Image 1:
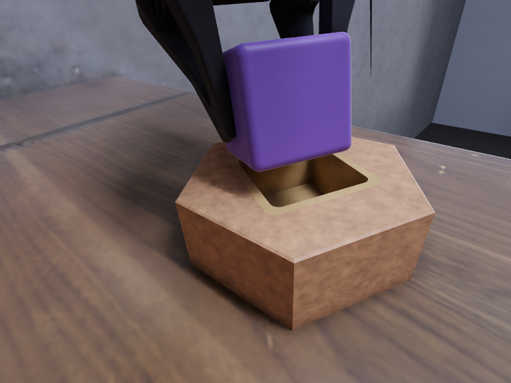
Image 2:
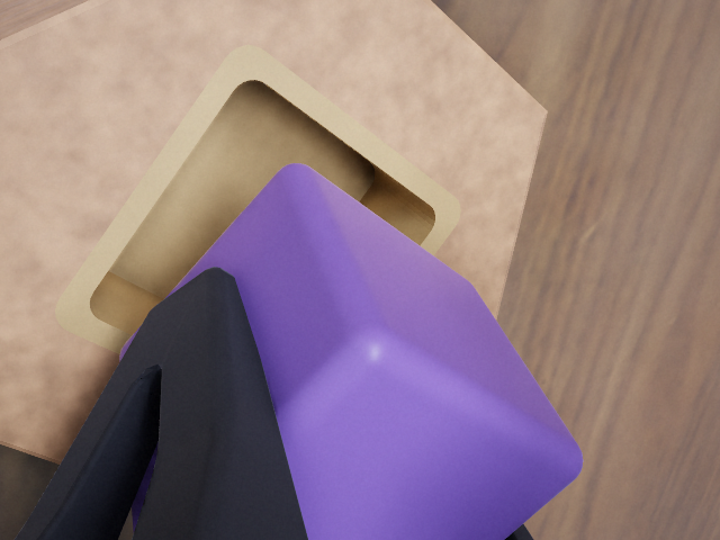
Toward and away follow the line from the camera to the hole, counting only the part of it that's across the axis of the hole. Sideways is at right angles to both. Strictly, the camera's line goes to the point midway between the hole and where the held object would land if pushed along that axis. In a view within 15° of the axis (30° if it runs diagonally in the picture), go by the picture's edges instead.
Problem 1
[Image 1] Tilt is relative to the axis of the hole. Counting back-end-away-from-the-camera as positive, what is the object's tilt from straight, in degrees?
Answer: 10 degrees
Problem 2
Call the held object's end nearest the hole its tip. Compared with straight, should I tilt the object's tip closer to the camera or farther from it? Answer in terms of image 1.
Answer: Farther from the camera.
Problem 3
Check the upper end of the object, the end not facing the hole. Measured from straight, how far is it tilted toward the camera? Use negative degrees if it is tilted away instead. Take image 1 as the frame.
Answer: -10°
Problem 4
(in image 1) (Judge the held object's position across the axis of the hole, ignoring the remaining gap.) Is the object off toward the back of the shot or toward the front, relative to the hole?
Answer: Toward the back
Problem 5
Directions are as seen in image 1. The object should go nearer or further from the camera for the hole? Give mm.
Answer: Nearer, 1 mm.
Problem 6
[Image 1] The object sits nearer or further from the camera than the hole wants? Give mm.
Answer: Further, 1 mm.
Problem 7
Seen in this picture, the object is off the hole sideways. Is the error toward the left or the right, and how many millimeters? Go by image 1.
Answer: Toward the left, 6 mm
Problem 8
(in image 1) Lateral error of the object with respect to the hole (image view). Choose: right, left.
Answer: Left
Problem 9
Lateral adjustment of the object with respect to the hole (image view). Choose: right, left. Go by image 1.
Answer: Right
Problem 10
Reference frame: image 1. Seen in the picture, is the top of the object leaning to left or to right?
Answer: left
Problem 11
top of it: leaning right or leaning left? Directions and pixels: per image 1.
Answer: left
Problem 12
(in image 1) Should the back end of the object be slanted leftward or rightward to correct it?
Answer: It should be slanted rightward.
